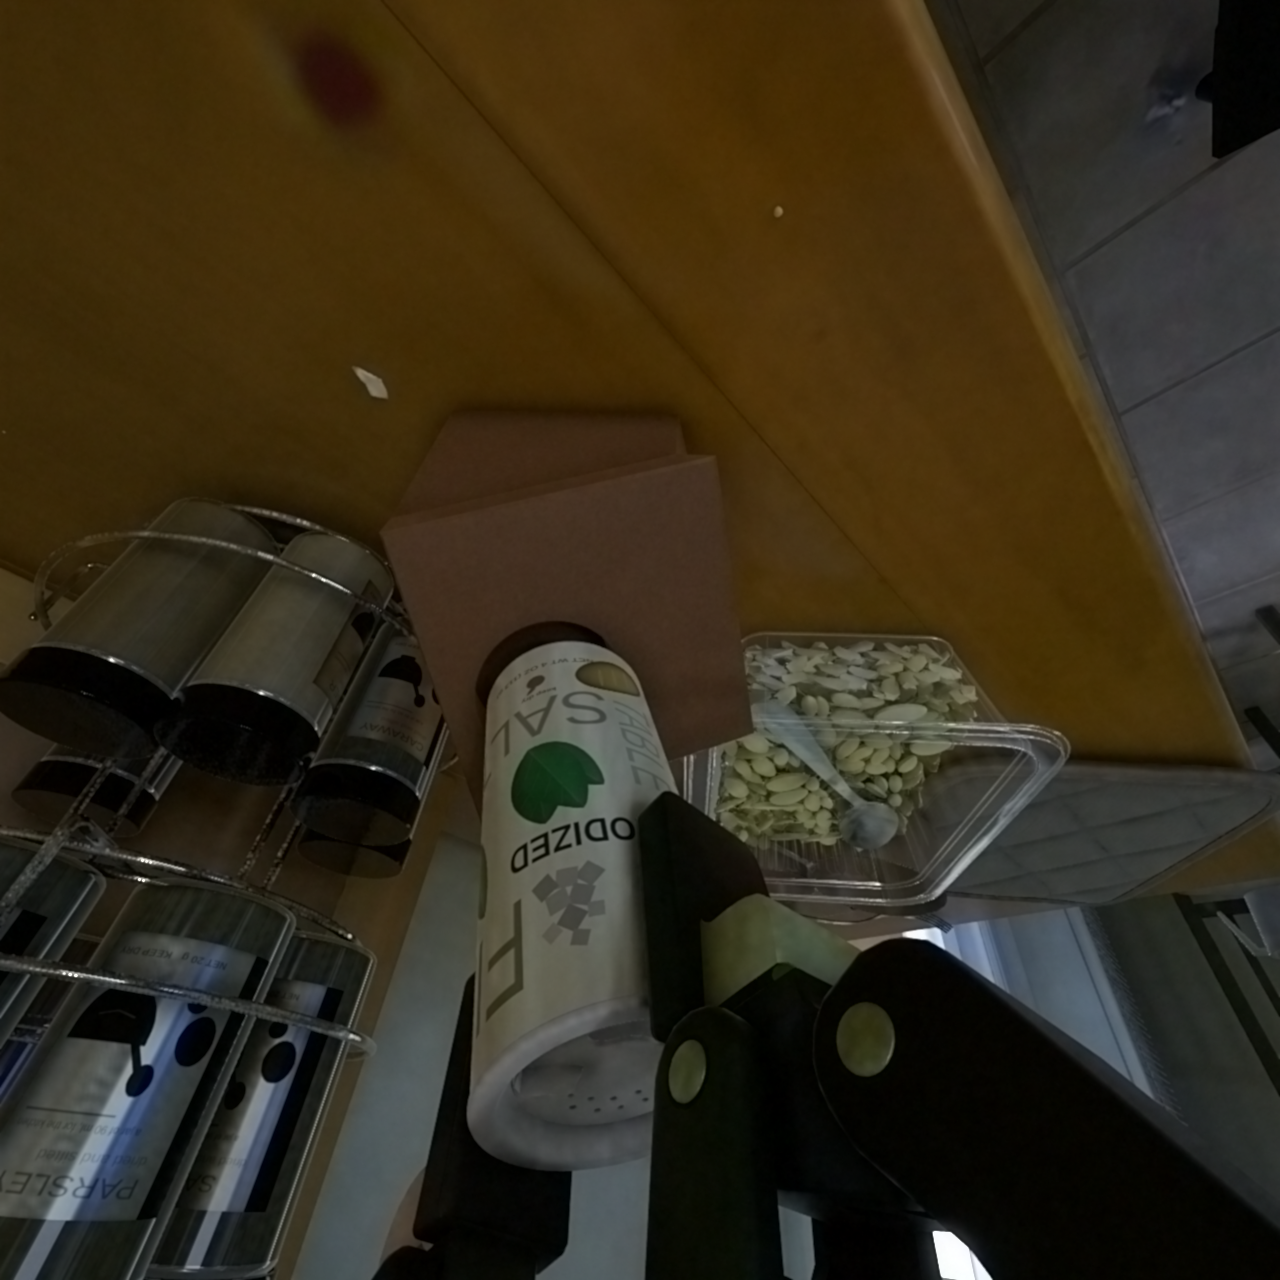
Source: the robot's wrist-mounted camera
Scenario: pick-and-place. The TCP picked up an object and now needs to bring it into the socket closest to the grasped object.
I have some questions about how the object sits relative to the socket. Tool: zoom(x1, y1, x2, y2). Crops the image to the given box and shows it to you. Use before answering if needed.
zoom(300, 510, 1000, 1210)
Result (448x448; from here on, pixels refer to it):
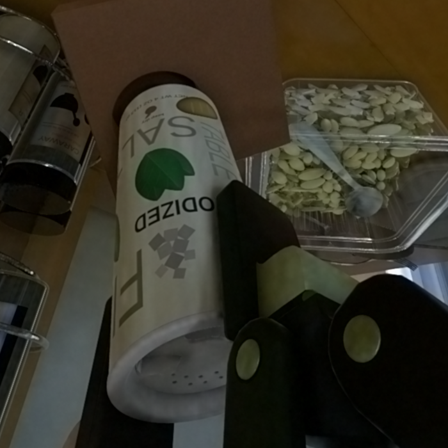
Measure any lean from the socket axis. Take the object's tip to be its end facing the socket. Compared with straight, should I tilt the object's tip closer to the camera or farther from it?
Farther from the camera.
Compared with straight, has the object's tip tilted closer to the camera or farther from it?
Closer to the camera.
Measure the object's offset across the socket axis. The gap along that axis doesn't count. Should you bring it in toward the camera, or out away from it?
In toward the camera
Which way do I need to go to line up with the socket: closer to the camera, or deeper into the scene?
Closer to the camera.
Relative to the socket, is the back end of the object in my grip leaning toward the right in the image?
No
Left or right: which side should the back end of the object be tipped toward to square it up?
Right
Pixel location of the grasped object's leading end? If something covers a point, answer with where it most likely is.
[170, 124]
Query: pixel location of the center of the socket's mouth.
[161, 117]
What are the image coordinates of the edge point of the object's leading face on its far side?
[186, 159]
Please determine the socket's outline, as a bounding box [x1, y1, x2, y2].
[111, 70, 207, 159]
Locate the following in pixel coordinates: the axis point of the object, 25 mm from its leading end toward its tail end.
[176, 164]
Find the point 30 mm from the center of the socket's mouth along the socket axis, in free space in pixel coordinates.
[174, 148]
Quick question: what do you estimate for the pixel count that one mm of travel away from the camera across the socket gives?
2.1
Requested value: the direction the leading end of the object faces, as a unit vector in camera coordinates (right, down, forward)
[-0.19, -0.47, 0.86]
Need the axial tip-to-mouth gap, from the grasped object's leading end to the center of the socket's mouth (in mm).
8.4
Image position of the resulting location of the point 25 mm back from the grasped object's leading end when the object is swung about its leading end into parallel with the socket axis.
[182, 152]
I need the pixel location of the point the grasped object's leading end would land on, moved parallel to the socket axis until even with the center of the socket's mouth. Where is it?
[166, 117]
